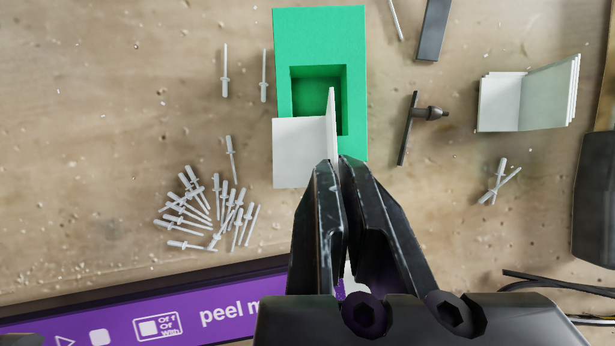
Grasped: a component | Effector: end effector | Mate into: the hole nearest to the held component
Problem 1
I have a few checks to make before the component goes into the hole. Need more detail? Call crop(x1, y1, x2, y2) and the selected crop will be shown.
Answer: crop(170, 0, 470, 300)
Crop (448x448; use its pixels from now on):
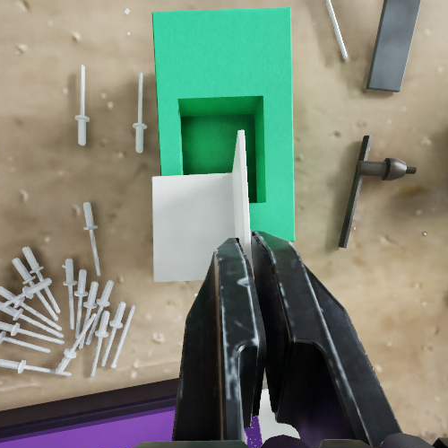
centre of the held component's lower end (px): x=196, y=227
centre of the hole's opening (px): x=222, y=151
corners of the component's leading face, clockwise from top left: x=152, y=178, x=236, y=174, x=242, y=278, x=154, y=282
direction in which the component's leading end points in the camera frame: [0.03, 0.13, 0.99]
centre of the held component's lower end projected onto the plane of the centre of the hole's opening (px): x=196, y=227
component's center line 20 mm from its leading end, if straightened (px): x=196, y=226

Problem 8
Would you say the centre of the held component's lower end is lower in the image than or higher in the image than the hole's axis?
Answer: lower

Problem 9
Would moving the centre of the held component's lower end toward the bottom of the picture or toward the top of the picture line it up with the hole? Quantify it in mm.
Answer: 30.8 mm up

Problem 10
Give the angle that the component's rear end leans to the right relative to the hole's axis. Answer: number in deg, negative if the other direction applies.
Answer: -3

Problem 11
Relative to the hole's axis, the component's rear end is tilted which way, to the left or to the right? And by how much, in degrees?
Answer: 3 degrees left

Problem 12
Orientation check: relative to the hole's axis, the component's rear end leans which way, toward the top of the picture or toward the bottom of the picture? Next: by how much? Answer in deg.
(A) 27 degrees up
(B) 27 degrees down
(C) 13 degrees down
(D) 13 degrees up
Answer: D

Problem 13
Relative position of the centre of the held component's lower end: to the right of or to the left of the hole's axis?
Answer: left

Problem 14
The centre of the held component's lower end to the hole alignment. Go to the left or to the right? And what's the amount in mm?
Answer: 10.6 mm right
